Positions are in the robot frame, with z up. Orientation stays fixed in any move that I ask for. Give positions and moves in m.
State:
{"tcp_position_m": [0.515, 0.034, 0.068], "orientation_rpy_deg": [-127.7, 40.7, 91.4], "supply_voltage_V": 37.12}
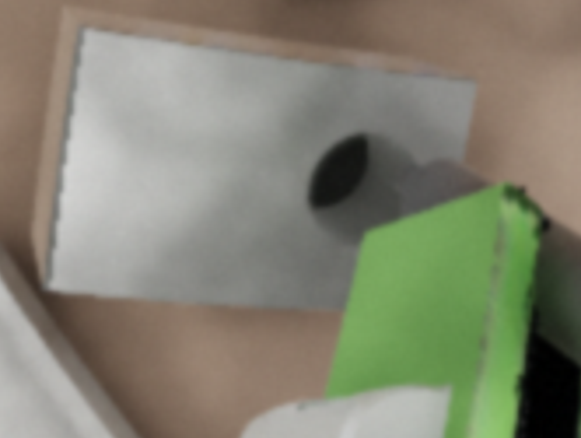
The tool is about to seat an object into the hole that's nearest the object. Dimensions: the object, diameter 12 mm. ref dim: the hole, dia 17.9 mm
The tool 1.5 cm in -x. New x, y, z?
[0.500, 0.034, 0.068]
